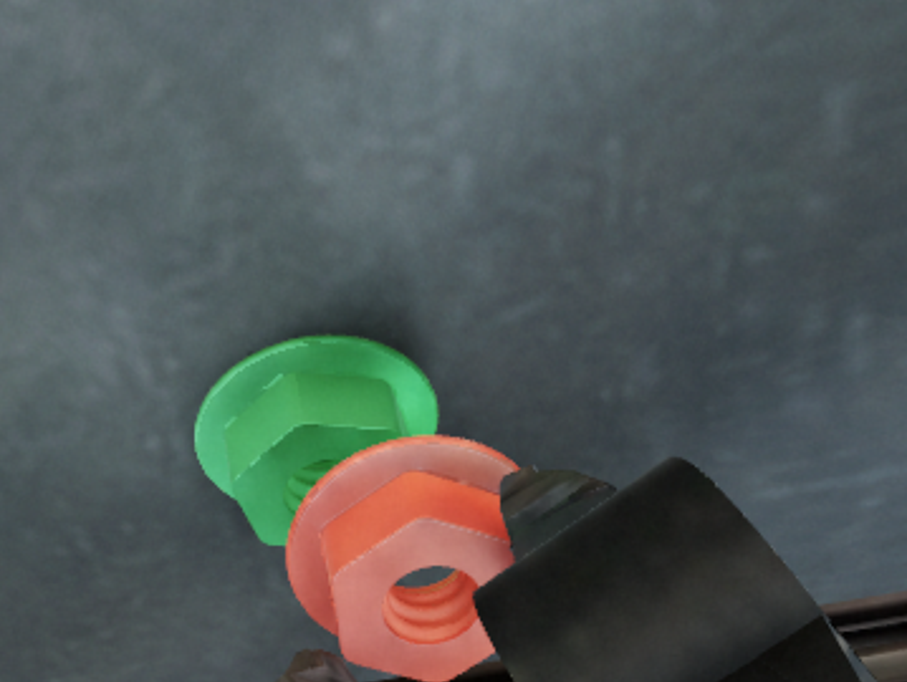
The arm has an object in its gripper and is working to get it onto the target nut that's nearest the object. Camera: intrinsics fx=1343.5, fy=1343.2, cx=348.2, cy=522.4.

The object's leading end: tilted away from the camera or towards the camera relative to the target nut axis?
Away
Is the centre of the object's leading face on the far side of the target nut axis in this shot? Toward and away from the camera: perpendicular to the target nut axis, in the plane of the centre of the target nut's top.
Yes
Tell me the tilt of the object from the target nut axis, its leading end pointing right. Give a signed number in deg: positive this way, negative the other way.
0
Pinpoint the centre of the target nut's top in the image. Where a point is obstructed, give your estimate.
(328, 492)
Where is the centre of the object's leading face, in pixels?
(417, 544)
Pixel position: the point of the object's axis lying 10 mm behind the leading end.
(428, 592)
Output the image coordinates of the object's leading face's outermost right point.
(546, 517)
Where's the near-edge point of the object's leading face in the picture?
(396, 435)
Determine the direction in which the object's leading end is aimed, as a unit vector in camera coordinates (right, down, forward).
[-0.10, -0.58, 0.81]
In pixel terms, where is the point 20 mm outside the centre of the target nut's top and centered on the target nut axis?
(350, 609)
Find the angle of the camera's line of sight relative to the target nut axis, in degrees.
48°
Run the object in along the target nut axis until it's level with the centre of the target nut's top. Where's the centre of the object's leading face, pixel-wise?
(403, 485)
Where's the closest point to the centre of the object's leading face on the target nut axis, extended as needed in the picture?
(340, 552)
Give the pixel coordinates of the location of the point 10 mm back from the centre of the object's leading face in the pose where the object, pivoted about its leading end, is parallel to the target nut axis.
(431, 604)
